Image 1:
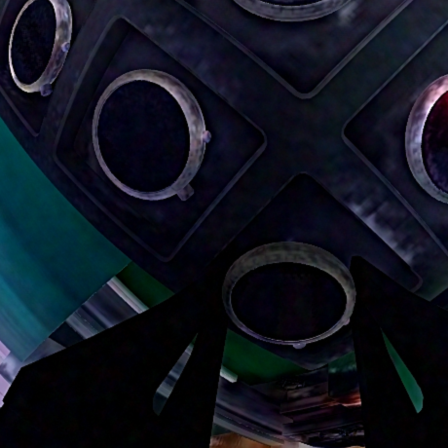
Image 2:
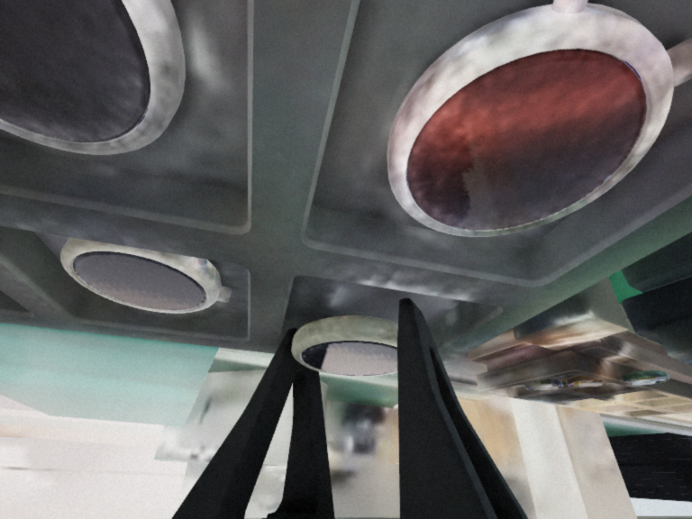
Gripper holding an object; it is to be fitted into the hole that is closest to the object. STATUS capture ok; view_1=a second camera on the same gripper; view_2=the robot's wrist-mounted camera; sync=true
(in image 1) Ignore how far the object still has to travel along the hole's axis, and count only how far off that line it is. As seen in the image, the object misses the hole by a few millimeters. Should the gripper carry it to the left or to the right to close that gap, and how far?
To the right, 7.1 mm
